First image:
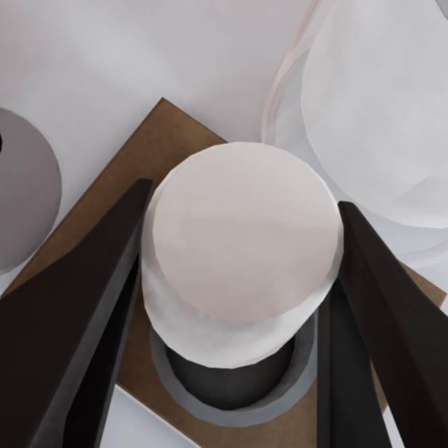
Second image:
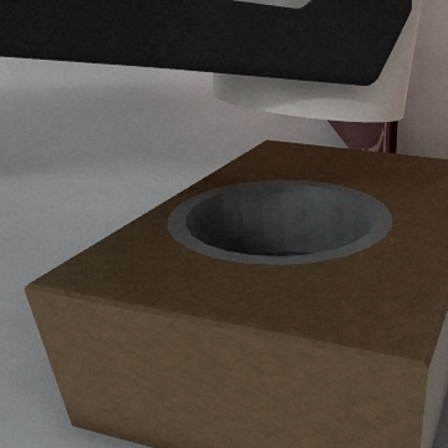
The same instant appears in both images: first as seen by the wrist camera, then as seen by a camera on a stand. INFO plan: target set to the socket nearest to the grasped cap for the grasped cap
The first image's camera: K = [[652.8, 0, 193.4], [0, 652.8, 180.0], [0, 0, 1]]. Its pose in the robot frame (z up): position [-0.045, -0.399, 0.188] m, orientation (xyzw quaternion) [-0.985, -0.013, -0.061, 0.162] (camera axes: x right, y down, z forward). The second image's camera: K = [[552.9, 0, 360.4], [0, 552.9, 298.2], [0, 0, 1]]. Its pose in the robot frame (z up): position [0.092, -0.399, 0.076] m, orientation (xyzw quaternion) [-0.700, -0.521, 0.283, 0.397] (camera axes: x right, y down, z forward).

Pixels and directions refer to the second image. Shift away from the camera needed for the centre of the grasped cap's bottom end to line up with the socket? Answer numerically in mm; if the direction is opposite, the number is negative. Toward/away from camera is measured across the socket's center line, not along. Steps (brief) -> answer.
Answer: The second image: leading end at [309, 104], socket at [281, 215]
The first image: leading end at [227, 279], socket at [240, 327]
Let g be the gap along the axis, d the offset away from the second image's camera, and s the offset to the right in the second image
s ≈ 6.5 mm
In the second image it looks 21.7 mm out along the axis: 0.92 g + 0.39 d - 0.01 s = 21.7
In the first image it looks 2.5 mm out along the axis: 0.22 g - 0.75 d + 0.62 s = 2.5
Solving: g = 20.3 mm, d = 8.0 mm
Answer: -8.0
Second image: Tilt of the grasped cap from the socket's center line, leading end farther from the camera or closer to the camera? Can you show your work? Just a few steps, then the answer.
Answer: If it were straight, the grasped cap would be seen about 78° from end-on
It's seen about 83° from end-on
Its back end leans 83 - 78 = 5° farther from the camera, so its leading end points closer to the camera
Answer: Closer
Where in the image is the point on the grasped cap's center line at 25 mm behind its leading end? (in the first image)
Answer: [242, 237]
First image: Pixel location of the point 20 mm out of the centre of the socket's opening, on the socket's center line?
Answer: [258, 317]
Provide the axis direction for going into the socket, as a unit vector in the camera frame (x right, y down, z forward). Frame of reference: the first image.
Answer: [-0.12, 0.32, 0.94]
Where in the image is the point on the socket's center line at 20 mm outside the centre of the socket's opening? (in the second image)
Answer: [275, 115]
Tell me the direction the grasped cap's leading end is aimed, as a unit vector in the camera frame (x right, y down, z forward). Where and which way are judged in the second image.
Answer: [-0.12, 0.89, 0.43]
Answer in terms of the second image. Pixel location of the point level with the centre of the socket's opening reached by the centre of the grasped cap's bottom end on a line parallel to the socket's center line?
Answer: [312, 200]
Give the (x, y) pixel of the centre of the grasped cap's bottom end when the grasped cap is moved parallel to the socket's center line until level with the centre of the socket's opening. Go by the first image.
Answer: [213, 293]
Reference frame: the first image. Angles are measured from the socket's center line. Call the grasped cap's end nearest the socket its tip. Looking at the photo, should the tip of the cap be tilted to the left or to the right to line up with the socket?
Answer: To the left.
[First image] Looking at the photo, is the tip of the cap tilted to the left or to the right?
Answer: To the right.
